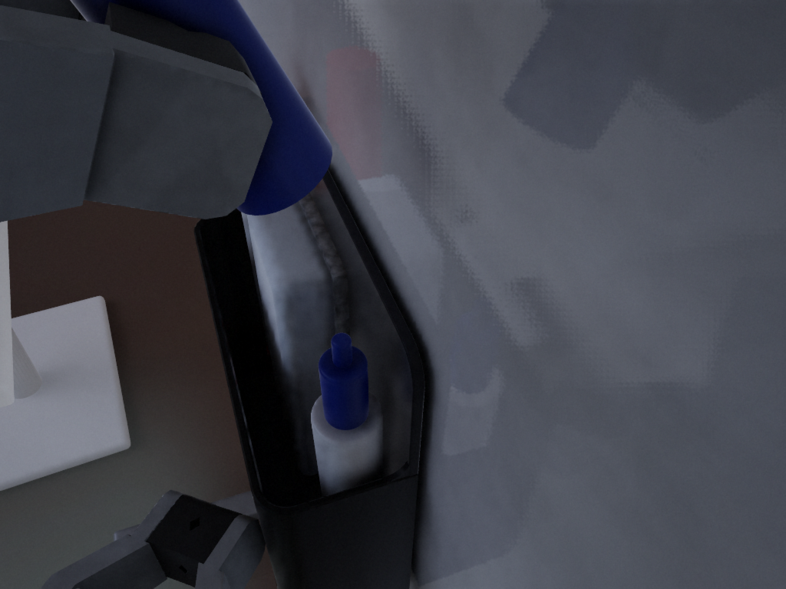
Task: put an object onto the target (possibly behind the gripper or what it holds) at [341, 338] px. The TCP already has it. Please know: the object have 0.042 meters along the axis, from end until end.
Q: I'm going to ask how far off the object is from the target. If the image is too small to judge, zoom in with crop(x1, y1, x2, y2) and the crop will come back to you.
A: crop(110, 70, 460, 420)
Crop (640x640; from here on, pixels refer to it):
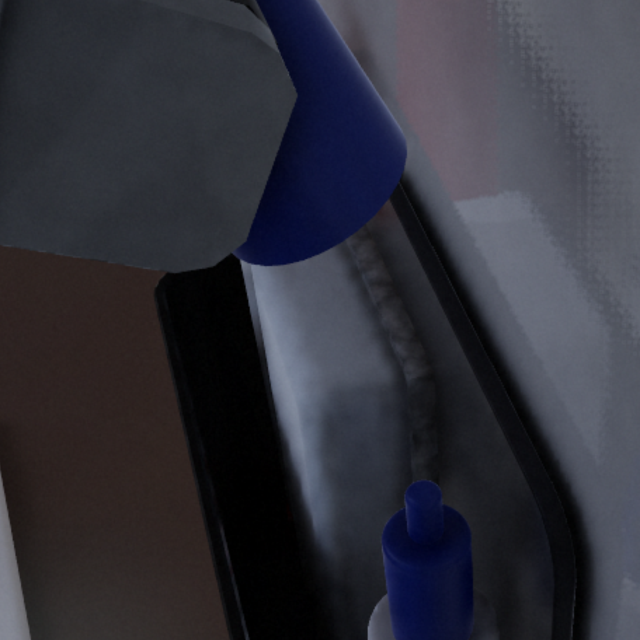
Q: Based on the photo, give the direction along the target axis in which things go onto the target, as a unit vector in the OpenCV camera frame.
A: [-0.02, 0.71, 0.70]
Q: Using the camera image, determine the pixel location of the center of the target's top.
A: (423, 490)
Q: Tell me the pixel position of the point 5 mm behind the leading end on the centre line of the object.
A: (283, 145)
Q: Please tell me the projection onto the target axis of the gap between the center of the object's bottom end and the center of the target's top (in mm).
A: 43.1 mm
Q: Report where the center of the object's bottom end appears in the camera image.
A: (312, 185)
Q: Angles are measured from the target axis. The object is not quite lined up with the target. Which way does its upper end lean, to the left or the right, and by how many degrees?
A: To the left, 24°
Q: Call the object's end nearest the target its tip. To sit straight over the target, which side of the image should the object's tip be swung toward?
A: Left
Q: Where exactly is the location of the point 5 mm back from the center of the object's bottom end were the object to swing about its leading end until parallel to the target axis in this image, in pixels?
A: (306, 136)
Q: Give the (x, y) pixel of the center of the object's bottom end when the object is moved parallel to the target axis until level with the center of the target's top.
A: (350, 498)
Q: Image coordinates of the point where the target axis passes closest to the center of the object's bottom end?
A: (405, 178)
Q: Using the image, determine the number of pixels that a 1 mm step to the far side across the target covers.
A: 6.4
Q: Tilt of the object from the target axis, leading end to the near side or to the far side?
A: Far side
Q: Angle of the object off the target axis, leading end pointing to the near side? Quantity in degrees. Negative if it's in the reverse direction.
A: -5
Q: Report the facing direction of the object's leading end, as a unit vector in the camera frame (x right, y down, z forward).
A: [0.37, 0.56, 0.74]
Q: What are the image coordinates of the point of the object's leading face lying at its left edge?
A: (221, 224)
